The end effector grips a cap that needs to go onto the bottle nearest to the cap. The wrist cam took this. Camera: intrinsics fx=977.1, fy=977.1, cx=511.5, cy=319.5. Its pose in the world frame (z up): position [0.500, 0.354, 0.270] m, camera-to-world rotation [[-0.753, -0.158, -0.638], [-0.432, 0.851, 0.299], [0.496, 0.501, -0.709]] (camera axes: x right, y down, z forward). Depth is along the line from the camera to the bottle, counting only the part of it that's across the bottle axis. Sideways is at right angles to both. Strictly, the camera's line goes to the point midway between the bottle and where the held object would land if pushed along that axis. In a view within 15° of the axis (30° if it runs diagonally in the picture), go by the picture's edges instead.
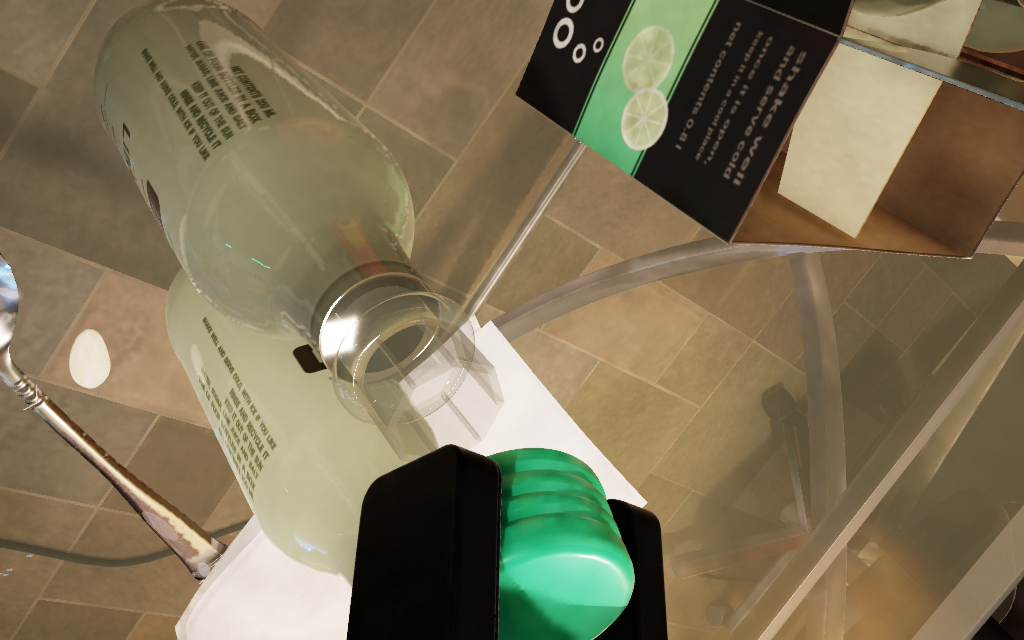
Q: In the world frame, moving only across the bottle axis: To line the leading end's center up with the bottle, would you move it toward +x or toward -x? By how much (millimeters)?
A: 2 mm -x
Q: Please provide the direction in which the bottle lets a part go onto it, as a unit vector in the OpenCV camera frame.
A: [-0.50, -0.50, 0.71]
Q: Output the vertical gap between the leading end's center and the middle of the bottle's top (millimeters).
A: 23
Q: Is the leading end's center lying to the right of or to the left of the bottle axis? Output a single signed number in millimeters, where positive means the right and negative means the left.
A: -1
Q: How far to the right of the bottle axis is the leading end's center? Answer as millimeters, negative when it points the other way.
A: -1
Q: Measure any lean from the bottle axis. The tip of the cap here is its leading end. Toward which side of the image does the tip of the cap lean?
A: Right
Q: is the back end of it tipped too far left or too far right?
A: left
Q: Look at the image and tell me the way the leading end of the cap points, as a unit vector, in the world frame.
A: [-0.21, -0.20, -0.96]
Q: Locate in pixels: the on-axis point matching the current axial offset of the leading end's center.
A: [521, 506]
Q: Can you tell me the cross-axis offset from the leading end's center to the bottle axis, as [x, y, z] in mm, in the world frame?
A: [-1.6, -0.6, 0.0]
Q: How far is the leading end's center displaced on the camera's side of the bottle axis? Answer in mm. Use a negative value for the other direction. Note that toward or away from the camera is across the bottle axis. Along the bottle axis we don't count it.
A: +1
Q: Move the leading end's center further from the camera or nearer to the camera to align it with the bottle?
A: further
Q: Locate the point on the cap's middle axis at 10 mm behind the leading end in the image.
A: [528, 567]
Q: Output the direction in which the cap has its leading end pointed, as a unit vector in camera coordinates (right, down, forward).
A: [-0.23, -0.62, 0.75]
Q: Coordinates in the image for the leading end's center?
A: [510, 509]
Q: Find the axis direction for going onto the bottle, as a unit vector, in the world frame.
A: [0.00, 0.00, -1.00]
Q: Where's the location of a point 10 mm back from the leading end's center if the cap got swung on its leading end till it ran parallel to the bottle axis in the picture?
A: [548, 558]
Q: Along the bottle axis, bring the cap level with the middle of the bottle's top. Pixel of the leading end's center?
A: [438, 416]
